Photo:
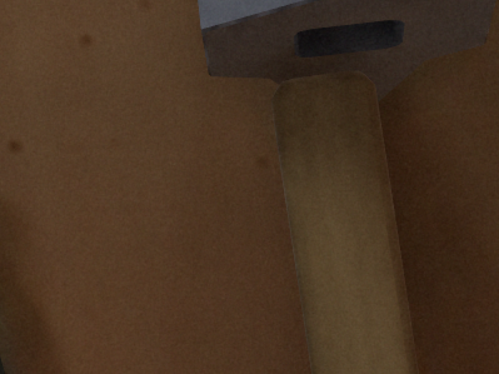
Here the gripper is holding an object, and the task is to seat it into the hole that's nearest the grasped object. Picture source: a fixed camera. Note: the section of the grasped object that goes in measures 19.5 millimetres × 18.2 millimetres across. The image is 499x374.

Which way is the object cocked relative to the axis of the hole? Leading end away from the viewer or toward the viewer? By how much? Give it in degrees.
7° away
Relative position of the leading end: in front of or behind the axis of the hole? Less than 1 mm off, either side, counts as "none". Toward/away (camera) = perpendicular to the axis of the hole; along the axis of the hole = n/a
none
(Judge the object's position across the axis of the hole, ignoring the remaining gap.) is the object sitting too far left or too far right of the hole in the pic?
too far left
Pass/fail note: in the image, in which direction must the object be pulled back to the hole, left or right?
Right
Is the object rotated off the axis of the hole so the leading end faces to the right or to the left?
Left
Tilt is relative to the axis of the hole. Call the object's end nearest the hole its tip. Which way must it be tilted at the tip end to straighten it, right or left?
right
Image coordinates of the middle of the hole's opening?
(349, 39)
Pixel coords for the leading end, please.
(321, 89)
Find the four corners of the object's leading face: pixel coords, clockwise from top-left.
(272, 79), (369, 66), (368, 98), (275, 111)
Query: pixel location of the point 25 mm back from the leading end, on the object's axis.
(340, 215)
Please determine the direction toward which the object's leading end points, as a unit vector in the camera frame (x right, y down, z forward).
[-0.14, -0.91, 0.39]
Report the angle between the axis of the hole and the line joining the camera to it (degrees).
74
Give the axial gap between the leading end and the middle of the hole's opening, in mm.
8.9
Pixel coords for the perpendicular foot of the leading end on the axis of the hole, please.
(354, 84)
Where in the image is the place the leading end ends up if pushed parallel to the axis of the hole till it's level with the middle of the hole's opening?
(316, 43)
